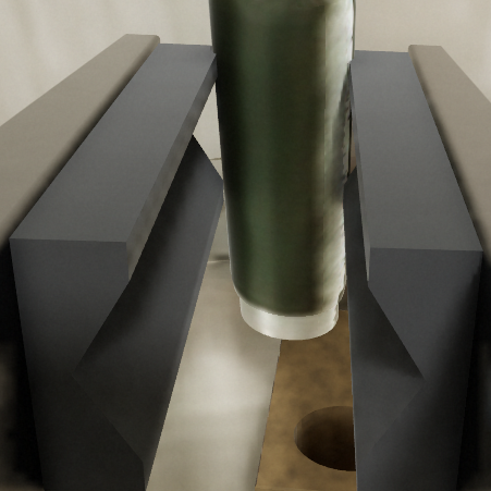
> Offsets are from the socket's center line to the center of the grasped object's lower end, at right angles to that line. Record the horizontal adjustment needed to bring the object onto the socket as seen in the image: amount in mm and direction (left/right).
9 mm right

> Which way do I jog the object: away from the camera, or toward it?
toward

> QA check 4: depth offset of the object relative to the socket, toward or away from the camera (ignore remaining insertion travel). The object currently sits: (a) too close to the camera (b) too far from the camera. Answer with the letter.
b

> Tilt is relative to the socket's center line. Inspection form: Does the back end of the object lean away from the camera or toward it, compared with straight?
The back end leans 2° away from the camera.

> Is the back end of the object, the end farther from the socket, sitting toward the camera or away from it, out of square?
Away from it
